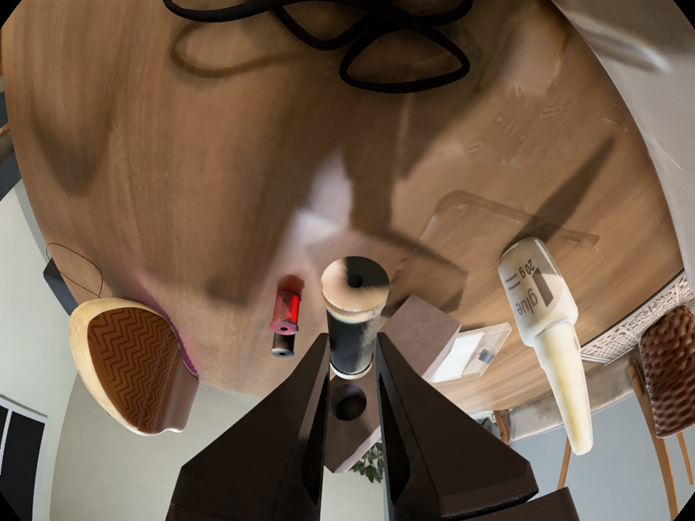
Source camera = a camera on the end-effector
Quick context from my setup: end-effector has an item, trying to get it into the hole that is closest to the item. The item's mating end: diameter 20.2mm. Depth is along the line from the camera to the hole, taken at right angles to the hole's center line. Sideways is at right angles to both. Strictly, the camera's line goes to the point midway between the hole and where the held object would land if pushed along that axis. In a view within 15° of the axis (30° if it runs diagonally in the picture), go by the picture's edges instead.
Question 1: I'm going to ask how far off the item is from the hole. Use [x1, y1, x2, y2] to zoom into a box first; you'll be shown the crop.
[270, 240, 480, 450]
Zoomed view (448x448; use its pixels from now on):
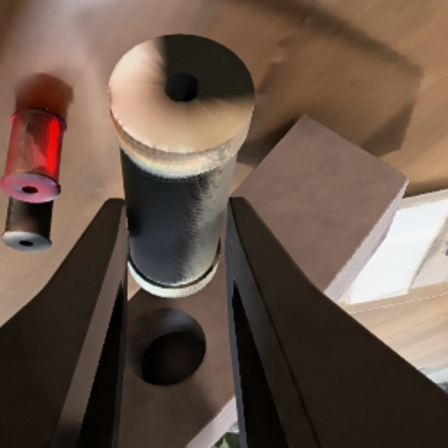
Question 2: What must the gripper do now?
Tilt the item's rear end 8 degrees left and 4 degrees to the far side, pivoting on its leading end. Move the item 11.2 mm left and 10.1 mm to the near side. Then push it straight in.
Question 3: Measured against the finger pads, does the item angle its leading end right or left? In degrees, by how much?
Left, 1 degree
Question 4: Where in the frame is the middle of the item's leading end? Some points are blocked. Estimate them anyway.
(172, 256)
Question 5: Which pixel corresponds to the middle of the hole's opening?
(164, 346)
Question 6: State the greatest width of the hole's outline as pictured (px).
83 px
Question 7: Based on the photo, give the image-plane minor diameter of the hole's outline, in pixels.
77 px
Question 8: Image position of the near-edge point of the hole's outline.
(181, 382)
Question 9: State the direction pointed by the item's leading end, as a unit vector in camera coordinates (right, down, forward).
[-0.01, 0.66, 0.75]
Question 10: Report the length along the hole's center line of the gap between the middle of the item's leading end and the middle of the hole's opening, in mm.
28.9 mm
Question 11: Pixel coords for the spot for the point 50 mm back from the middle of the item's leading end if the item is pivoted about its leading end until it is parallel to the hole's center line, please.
(129, 135)
